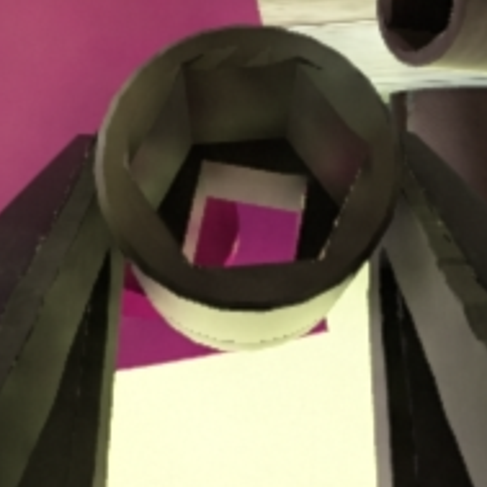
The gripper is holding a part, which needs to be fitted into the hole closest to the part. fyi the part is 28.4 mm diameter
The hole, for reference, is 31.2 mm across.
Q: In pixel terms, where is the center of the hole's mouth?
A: [144, 226]
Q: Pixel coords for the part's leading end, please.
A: [243, 248]
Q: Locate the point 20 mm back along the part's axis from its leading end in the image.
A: [246, 209]
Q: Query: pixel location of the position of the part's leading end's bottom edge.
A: [244, 353]
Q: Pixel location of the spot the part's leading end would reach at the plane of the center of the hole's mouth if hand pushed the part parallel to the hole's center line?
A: [243, 232]
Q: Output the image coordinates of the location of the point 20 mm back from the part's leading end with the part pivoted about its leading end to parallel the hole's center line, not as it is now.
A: [244, 267]
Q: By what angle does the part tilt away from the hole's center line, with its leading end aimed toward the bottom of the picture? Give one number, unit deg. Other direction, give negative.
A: 19
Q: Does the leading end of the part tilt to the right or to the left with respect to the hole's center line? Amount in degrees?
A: 1° left
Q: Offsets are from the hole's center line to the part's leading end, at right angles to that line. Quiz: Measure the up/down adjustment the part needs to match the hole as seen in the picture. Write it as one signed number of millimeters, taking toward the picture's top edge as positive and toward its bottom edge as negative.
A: +1 mm
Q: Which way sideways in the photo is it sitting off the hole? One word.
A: right
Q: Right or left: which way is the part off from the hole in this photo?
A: It's off to the right.
